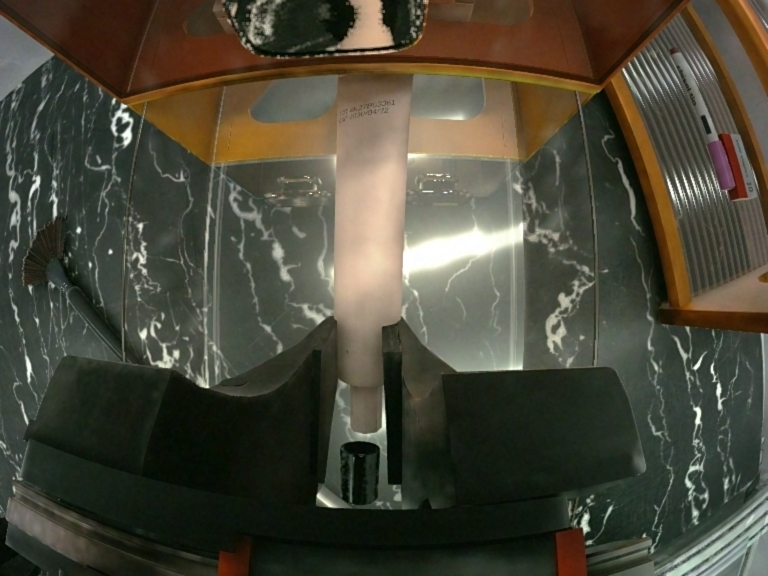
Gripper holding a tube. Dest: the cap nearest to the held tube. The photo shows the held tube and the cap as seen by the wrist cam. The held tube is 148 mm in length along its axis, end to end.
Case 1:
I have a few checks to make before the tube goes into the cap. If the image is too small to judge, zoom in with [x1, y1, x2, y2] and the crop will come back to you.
[290, 340, 440, 490]
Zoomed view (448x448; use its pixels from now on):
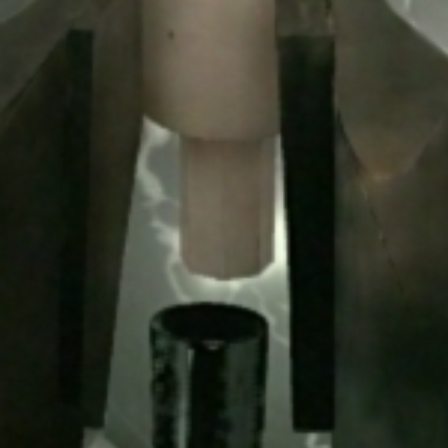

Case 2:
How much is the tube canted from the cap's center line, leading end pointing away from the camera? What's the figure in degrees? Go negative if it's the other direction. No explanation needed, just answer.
9

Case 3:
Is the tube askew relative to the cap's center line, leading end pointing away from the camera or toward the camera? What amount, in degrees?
away, 9 degrees

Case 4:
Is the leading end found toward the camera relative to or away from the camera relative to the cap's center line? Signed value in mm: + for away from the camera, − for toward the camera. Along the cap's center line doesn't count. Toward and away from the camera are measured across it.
-2.0

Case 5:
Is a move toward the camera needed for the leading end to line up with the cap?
no

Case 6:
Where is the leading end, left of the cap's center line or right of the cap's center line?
right

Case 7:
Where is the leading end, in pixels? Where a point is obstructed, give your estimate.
[226, 259]

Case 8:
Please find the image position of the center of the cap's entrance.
[209, 322]

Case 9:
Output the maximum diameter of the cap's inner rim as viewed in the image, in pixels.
100 px

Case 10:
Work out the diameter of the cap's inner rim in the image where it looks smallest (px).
37 px

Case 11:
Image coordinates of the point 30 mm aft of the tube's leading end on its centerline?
[228, 58]

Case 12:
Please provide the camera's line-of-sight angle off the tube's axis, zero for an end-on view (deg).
62 degrees

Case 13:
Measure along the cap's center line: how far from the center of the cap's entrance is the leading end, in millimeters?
10.6 mm

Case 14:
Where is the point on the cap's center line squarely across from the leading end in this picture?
[211, 254]

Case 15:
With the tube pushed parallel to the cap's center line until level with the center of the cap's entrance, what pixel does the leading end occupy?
[225, 327]
